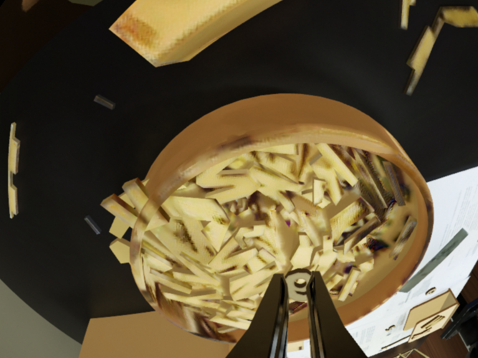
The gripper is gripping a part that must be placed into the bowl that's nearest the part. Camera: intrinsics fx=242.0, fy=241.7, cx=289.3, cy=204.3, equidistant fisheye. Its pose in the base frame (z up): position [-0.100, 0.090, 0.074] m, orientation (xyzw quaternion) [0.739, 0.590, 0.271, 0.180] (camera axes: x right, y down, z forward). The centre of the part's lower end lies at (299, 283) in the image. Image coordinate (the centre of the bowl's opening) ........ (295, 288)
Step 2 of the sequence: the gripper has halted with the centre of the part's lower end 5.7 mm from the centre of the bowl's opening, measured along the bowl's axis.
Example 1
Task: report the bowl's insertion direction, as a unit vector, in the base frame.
[0.00, 0.00, -1.00]

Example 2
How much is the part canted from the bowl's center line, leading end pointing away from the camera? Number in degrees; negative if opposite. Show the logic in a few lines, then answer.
Leading end at (299, 283)
10 mm back along its center line: (299, 299)
If it were straight, that would be at (304, 302)
The difference has a component of 3.3 px closer to the camera
At about 1.18 px/mm, that's 3.3 / 1.18 = 2.8 mm
Its tail end leans asin(2.8 / 10) = 16° that way, so its leading end points farther from the camera
Answer: +16

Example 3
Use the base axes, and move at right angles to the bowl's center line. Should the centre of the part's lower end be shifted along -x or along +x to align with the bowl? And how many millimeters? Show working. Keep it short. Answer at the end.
Move right ≈ -2.4 mm, along [0.00, 1.00, 0.00]
Move farther from the camera ≈ 11.7 mm, along [1.00, 0.00, 0.00]
x: -2.4 × 0.0 + 11.7 × 1.0 = 11.7 mm
Answer: 11.7 mm +x

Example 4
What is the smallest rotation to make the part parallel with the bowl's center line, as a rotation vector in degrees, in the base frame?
[-10, 16, 0]

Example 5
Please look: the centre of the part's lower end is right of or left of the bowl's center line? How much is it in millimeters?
2.4 mm right

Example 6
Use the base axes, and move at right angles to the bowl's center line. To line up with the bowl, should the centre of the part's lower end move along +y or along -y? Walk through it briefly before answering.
Move right ≈ -2.4 mm, along [0.00, 1.00, 0.00]
Move farther from the camera ≈ 11.7 mm, along [1.00, 0.00, 0.00]
y: -2.4 × 1.0 + 11.7 × 0.0 = -2.4 mm
Answer: -y

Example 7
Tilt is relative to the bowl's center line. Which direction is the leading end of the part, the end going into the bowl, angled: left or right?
right

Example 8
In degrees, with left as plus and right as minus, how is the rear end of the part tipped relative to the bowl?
+10°

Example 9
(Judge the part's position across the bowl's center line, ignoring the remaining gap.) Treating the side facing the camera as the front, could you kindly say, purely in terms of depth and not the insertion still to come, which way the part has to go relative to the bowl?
Toward the back

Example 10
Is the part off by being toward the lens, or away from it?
Toward the lens, 11.7 mm.
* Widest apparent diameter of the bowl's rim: 293 px
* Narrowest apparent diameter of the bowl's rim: 193 px
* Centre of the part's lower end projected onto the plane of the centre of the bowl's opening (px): (296, 273)
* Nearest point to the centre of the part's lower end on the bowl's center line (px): (297, 297)
